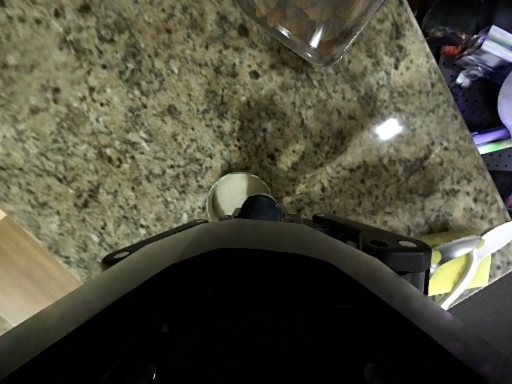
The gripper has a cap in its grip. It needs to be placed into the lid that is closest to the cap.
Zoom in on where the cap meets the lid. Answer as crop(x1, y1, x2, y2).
crop(150, 120, 350, 320)
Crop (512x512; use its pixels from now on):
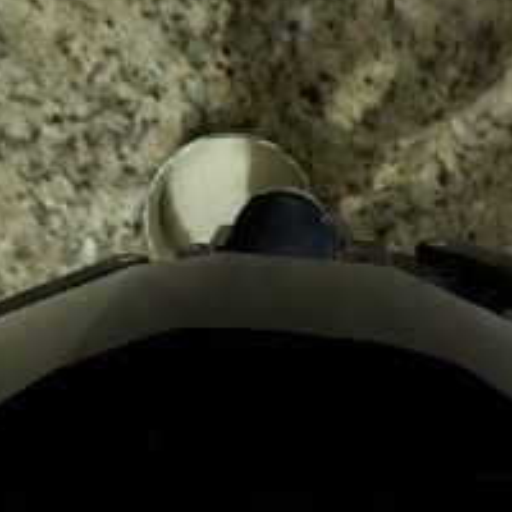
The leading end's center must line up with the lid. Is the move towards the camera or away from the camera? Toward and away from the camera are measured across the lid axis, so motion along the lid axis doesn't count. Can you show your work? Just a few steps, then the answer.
Leading end at [282, 233], lid at [231, 220]
Gap along the axis ≈ 3.7 mm
Pushed straight in, it lands at [281, 230]
Its miss has a component of 7.9 px away from the camera
Scale that way ≈ 2.27 px/mm
Offset = 7.9 / 2.27 = 3.5 mm
Answer: Towards
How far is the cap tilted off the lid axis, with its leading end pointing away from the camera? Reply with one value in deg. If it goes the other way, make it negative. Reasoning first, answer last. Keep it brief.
If it were straight, the cap would be seen about 17° from end-on
It's seen about 15° from end-on
Its rear end leans 17 - 15 = 2° towards the camera, so its leading end points away from the camera
Answer: 2
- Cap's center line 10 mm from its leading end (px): [281, 240]
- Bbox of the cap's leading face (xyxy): [234, 185, 330, 279]
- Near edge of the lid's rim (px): [234, 137]
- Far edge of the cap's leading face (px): [279, 278]
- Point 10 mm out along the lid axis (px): [229, 226]
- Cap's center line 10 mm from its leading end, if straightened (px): [283, 240]
